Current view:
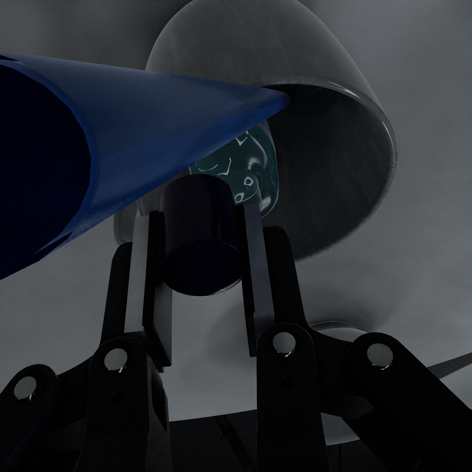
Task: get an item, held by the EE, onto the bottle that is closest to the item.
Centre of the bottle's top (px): [236, 186]
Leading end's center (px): [197, 202]
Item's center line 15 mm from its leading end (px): [201, 239]
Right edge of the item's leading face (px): [234, 197]
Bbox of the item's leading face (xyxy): [159, 173, 234, 229]
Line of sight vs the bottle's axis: 44 degrees
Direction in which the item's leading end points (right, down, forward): [-0.13, -0.72, 0.68]
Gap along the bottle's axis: 18 mm
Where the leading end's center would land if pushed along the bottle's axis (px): [193, 163]

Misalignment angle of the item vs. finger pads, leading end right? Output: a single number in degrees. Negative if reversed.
-3

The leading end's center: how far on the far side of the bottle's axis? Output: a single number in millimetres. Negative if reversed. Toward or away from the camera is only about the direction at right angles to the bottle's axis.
-12
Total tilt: 3 degrees
